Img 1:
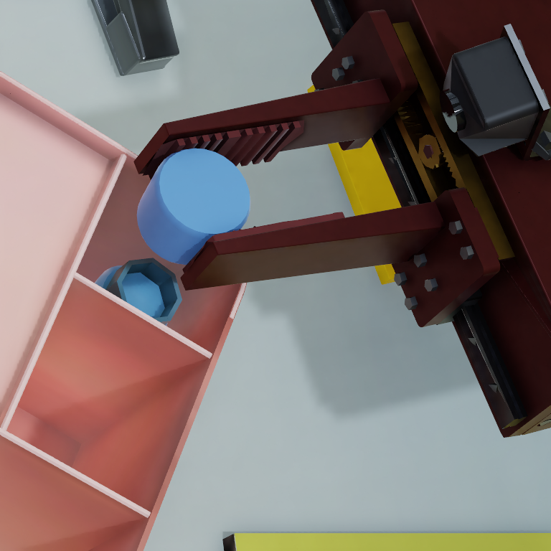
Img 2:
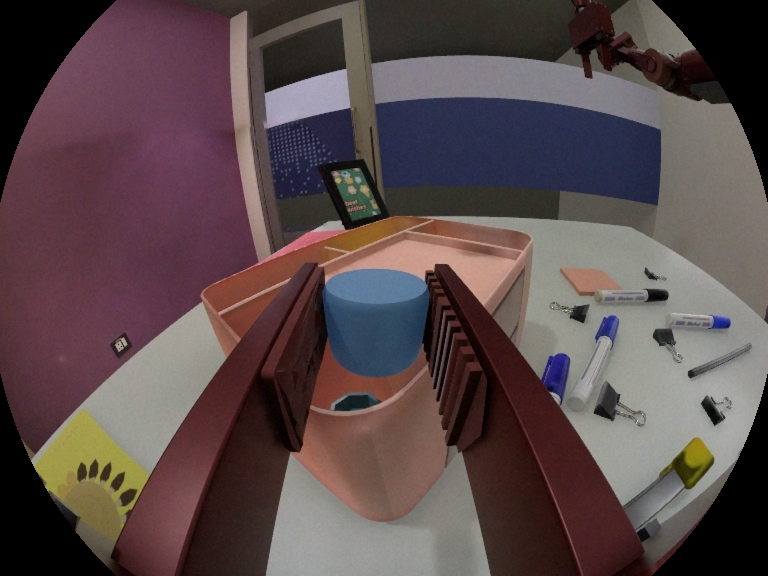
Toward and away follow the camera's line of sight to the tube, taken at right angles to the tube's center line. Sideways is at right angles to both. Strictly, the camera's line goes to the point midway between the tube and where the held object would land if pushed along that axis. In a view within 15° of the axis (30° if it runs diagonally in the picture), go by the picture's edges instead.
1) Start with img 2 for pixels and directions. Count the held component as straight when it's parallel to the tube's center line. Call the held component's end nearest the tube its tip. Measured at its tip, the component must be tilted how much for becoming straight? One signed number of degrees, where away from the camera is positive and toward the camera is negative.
+4°

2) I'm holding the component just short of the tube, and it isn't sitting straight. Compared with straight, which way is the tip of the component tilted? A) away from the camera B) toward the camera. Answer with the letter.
B

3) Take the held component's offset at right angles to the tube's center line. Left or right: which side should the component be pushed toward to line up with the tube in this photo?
left

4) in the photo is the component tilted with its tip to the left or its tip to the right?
left

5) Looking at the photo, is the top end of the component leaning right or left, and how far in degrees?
Right, 7°
